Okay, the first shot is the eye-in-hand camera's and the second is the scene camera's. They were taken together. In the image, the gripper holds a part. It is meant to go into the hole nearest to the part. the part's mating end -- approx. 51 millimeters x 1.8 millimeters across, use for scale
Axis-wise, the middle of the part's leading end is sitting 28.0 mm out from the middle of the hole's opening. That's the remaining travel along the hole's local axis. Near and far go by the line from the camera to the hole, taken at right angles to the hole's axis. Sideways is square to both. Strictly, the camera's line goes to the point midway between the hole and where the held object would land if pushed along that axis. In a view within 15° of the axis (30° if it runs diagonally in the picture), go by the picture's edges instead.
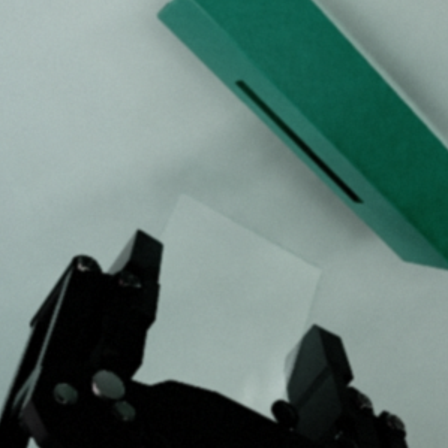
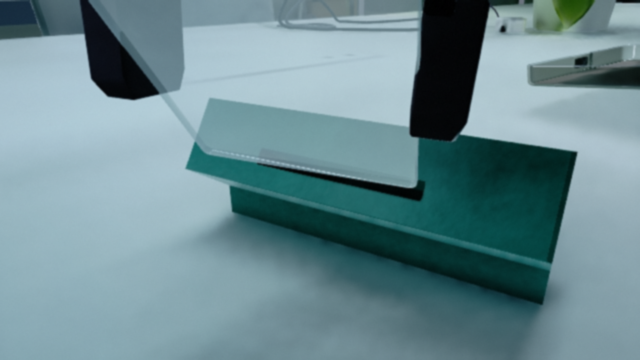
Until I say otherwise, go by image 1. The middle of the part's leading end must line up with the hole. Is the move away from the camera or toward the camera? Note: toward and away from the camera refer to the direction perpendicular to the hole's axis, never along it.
Toward
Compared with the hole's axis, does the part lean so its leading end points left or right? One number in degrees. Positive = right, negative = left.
-15
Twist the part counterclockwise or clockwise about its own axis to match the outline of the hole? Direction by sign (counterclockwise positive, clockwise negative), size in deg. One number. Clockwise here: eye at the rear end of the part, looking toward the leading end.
-7
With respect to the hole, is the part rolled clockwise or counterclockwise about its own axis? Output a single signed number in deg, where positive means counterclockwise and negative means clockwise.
7
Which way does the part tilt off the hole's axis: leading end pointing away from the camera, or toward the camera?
Away
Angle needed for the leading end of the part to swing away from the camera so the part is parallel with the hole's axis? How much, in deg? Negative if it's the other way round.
-13
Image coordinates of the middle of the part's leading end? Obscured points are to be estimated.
[254, 230]
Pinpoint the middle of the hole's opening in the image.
[301, 144]
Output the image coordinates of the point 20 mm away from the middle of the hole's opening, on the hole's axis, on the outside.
[261, 195]
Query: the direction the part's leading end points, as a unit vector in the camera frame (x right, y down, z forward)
[0.33, -0.79, 0.51]
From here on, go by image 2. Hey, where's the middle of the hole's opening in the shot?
[332, 171]
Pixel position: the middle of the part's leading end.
[304, 167]
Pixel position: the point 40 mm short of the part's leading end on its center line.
[249, 35]
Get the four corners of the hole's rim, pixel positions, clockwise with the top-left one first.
[261, 147], [426, 181], [421, 201], [256, 163]
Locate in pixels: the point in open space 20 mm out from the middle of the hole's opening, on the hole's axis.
[300, 151]
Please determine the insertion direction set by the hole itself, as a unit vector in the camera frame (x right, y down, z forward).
[0.43, 0.24, 0.87]
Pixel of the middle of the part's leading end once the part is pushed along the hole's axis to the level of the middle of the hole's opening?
[350, 193]
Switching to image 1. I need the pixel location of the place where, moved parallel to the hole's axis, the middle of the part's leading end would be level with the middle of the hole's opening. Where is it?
[309, 160]
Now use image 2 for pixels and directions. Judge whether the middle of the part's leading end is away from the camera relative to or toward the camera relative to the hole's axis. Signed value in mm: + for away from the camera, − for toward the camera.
-8.3
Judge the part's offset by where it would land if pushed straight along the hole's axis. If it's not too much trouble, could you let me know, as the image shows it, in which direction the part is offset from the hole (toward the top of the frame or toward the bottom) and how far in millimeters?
Toward the bottom of the frame, 2.8 mm
